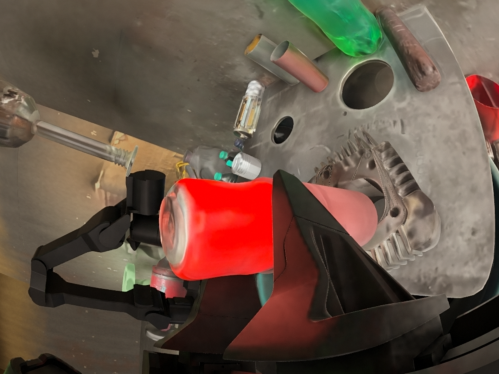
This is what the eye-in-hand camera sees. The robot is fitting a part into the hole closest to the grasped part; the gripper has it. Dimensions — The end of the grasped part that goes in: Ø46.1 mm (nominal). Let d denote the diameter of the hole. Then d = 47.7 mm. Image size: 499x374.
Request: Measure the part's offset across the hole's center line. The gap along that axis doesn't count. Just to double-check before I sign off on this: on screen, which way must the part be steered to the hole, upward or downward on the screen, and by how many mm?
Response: Upward, 13.2 mm

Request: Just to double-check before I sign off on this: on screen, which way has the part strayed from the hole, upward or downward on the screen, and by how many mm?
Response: Downward, 13.2 mm

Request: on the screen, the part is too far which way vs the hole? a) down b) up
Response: a

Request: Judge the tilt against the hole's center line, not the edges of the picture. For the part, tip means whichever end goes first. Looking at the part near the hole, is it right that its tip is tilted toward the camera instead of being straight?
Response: No

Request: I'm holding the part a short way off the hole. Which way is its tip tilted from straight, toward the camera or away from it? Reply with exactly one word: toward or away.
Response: away

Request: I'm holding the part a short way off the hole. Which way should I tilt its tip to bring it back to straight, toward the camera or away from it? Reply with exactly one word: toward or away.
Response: toward

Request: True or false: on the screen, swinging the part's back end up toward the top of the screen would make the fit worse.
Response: False

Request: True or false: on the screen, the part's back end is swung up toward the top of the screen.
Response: False
